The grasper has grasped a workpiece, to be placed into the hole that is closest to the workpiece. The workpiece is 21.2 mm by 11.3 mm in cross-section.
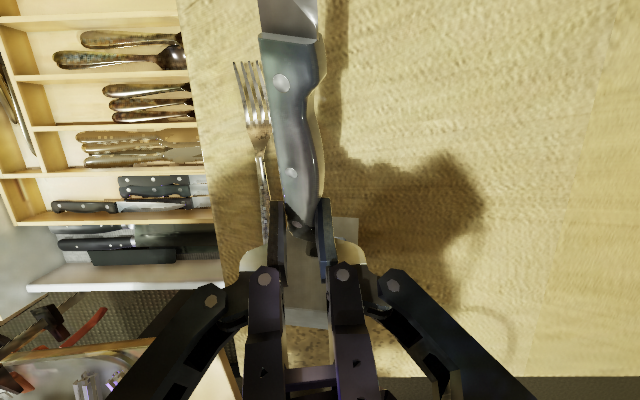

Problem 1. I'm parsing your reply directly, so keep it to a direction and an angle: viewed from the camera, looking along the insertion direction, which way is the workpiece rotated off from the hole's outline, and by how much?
clockwise 12.4°
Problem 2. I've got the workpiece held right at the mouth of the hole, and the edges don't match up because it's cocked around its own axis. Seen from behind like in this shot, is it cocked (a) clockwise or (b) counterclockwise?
a
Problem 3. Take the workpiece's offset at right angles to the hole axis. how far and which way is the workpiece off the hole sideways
10.1 mm left
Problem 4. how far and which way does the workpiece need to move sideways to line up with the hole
10.1 mm right
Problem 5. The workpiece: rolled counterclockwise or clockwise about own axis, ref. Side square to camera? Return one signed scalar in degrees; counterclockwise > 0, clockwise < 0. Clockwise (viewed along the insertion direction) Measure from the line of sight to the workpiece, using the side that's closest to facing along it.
-24.7
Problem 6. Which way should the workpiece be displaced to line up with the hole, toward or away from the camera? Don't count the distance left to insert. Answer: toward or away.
toward
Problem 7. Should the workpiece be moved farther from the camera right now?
No
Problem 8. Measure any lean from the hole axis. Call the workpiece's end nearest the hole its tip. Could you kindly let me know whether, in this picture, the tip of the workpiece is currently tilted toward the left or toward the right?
The tip is tilted toward the left.
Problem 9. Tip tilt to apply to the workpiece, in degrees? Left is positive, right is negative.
-4.4°
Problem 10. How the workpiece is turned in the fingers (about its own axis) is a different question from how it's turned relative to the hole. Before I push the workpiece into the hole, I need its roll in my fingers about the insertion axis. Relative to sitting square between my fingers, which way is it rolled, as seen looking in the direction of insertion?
Clockwise
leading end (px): (307, 234)
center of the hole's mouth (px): (326, 246)
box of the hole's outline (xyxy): [304, 234, 346, 259]
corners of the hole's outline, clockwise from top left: (308, 234), (346, 237), (345, 259), (304, 256)
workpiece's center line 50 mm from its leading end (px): (303, 175)
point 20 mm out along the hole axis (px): (324, 229)
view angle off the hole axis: 28.8 deg
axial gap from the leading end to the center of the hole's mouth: 12.5 mm
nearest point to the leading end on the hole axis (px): (325, 236)
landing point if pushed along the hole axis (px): (309, 244)
